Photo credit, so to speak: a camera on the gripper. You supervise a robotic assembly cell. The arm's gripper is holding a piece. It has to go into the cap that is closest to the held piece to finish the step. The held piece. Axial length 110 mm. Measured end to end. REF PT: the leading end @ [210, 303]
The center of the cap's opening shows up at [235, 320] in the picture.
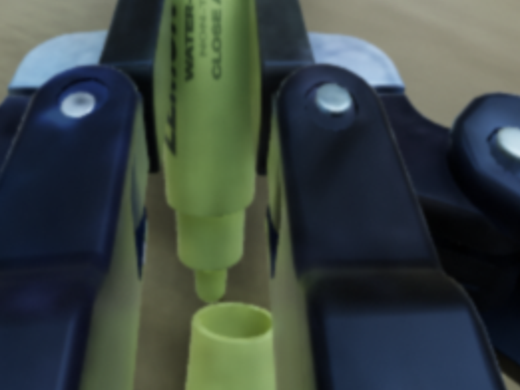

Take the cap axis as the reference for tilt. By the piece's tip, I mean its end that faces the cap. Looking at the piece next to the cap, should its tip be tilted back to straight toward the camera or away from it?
Its tip should be tilted back toward the camera.
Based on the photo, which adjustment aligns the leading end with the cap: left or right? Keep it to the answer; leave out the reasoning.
right
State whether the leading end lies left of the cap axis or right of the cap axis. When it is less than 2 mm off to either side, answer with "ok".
left
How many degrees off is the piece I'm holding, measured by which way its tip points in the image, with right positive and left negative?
3.2°
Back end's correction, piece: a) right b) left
a
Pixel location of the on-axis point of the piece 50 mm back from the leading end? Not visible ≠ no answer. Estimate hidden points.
[209, 29]
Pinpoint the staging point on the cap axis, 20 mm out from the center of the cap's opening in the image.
[241, 199]
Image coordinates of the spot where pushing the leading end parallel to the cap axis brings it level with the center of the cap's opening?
[209, 319]
